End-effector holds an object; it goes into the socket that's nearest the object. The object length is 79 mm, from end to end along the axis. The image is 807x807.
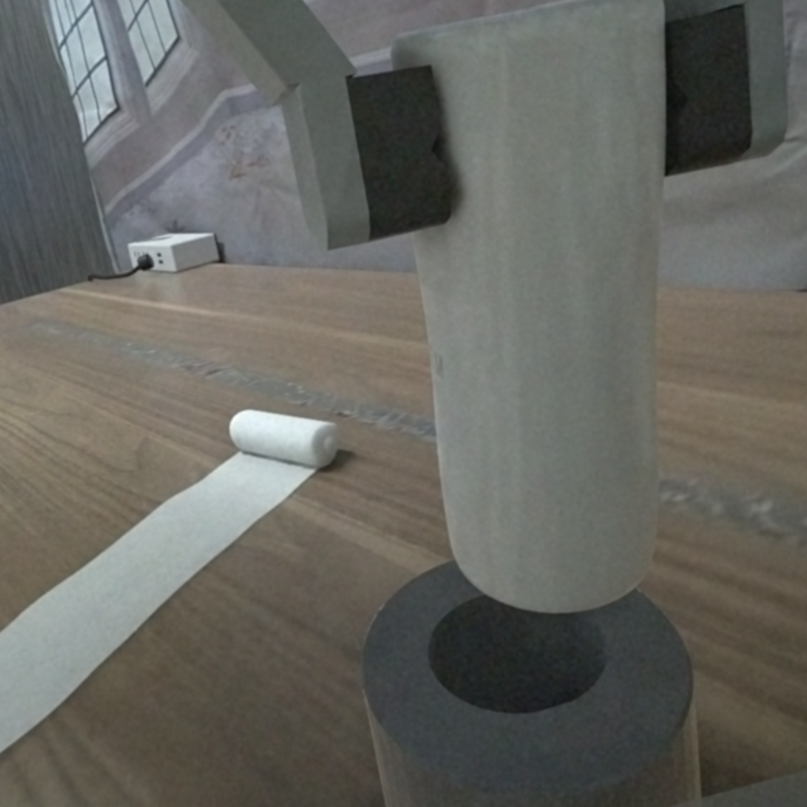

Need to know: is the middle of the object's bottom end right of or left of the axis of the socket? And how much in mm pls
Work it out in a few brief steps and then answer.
Leading end at (549, 542), socket at (515, 645)
Gap along the axis ≈ 27.8 mm
Pushed straight in, it lands at (566, 687)
Its miss has a component of 45.6 px right
Scale that way ≈ 5.86 px/mm
Offset = 45.6 / 5.86 = 7.8 mm
Final answer: right, 7.8 mm
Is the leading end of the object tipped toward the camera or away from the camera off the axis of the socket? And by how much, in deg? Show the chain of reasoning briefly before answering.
If it were straight, the object would be seen about 56° from end-on
It's seen about 47° from end-on
Its rear end leans 56 - 47 = 9° toward the camera, so its leading end points away from the camera
Final answer: away, 9°
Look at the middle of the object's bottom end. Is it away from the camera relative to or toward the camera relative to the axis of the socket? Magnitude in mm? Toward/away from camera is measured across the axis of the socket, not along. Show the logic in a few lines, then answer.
Leading end at (549, 542), socket at (515, 645)
Gap along the axis ≈ 27.8 mm
Pushed straight in, it lands at (566, 687)
Its miss has a component of 42.3 px toward the camera
Scale that way ≈ 4.38 px/mm
Offset = 42.3 / 4.38 = 9.7 mm
Final answer: toward, 9.7 mm
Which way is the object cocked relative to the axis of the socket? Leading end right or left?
left
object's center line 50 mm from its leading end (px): (533, 247)
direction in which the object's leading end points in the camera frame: [0.16, 0.92, 0.37]
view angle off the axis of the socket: 49°
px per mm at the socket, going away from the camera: 4.0
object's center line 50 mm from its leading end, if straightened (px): (514, 236)
